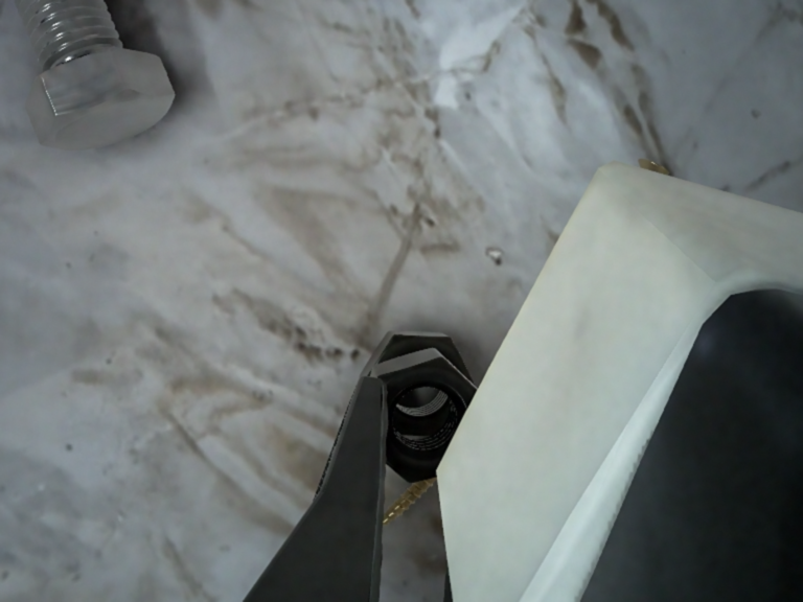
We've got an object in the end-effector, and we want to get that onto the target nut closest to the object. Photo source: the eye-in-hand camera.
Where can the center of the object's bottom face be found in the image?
[417, 406]
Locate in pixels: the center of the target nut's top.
[419, 386]
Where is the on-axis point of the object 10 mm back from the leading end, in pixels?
[424, 419]
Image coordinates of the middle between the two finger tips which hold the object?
[425, 411]
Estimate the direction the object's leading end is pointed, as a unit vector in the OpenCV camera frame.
[-0.12, -0.11, 0.99]
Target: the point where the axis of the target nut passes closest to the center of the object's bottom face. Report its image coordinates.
[428, 394]
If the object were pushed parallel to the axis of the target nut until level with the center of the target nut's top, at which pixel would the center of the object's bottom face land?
[409, 397]
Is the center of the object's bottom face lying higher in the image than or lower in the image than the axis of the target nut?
lower
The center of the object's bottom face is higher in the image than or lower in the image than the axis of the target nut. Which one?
lower
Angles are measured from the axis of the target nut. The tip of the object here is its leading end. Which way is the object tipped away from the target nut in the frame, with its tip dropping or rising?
rising
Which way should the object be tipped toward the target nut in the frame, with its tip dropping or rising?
dropping
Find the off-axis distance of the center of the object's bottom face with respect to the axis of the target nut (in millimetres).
3.1 mm
